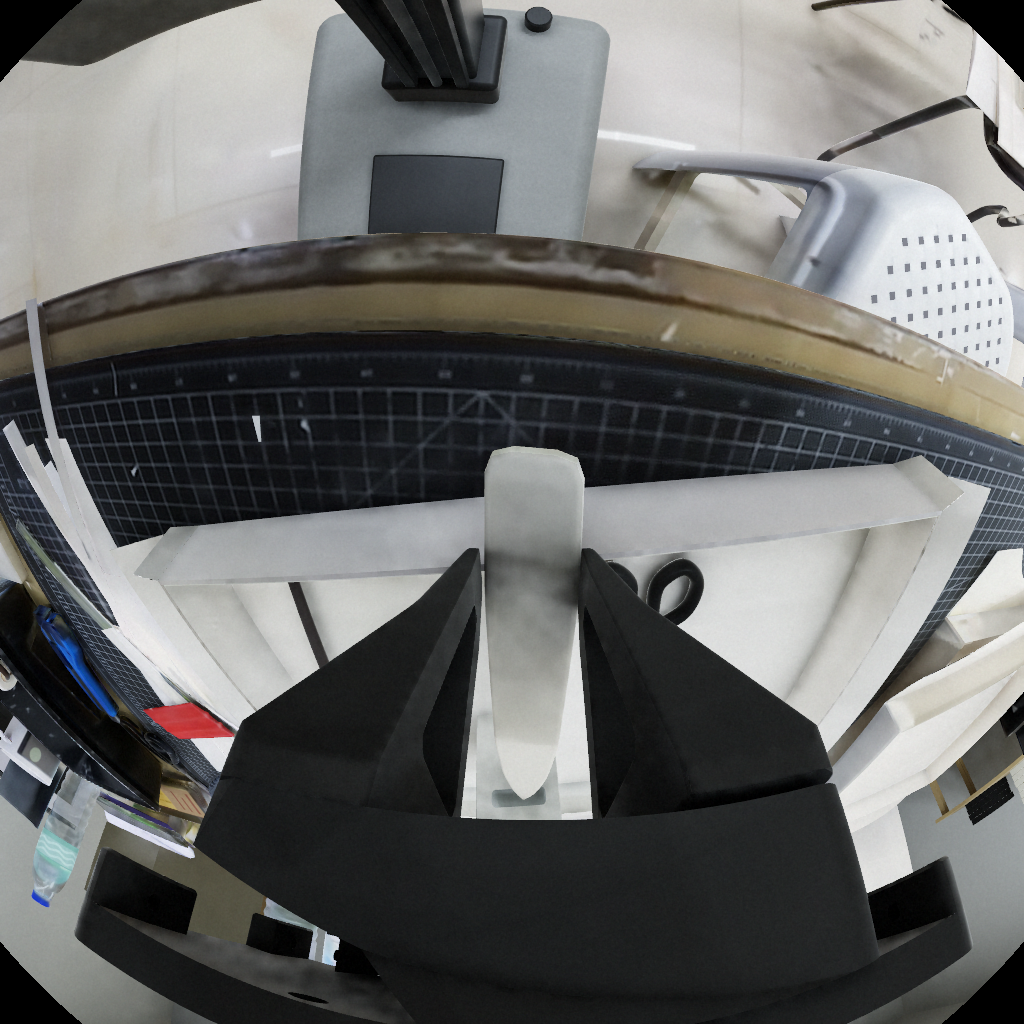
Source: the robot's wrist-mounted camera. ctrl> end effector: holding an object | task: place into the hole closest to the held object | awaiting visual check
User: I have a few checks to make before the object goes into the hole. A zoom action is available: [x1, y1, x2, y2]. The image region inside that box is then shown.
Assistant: [460, 710, 570, 820]
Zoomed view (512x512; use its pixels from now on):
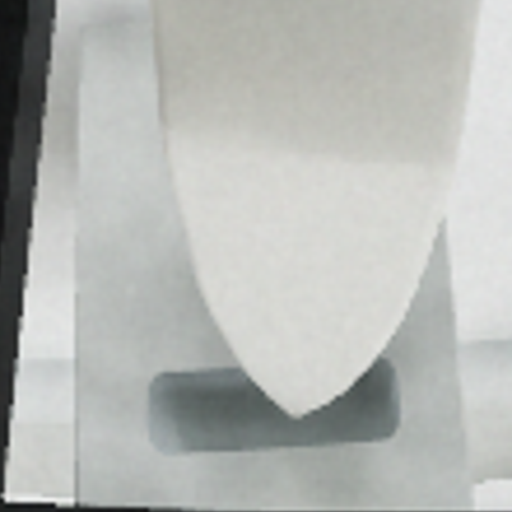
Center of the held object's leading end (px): (297, 403)
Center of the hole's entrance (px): (272, 406)
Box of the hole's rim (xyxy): [146, 358, 400, 454]
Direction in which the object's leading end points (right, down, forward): [0.00, 0.83, 0.55]
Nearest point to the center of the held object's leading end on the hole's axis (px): (272, 406)
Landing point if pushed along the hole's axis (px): (297, 403)
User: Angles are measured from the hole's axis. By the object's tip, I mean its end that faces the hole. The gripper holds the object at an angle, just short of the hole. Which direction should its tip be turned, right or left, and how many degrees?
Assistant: Right, 6 degrees
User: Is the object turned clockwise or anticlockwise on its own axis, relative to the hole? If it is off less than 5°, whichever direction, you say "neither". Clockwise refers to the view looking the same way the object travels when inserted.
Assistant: Clockwise
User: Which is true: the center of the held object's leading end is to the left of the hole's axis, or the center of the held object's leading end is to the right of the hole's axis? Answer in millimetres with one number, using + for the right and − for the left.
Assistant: 3
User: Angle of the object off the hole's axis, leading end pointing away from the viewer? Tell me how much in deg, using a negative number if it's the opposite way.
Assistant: 0
